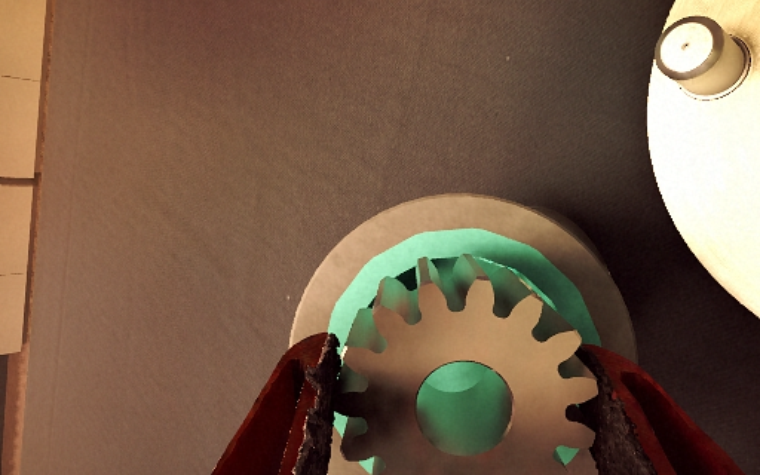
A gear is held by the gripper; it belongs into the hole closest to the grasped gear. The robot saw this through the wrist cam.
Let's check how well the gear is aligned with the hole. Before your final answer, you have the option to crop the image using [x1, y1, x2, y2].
[330, 65, 740, 475]
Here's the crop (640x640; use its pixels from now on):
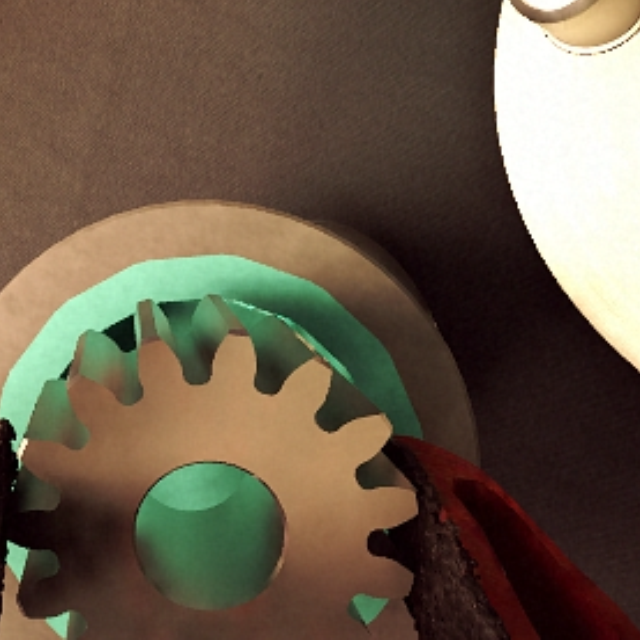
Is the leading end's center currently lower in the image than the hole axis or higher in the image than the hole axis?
higher
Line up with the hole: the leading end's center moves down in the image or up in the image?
down
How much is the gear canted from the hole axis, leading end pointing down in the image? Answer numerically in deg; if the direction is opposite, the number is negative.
-8
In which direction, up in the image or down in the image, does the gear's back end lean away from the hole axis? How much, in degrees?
8 degrees down
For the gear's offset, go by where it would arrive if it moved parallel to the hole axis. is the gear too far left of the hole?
yes
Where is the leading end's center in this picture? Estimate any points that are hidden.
[190, 453]
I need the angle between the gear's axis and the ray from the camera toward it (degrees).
19
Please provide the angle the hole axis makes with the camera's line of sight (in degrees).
13
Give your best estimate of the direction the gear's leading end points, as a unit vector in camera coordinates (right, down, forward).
[0.05, -0.11, 0.99]
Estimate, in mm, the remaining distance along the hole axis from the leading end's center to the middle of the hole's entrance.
Can't tell exactly when looking along the axis: probably 2 to 16 mm. A side view would settle it.
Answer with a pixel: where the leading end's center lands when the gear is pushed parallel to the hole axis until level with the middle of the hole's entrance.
[186, 444]
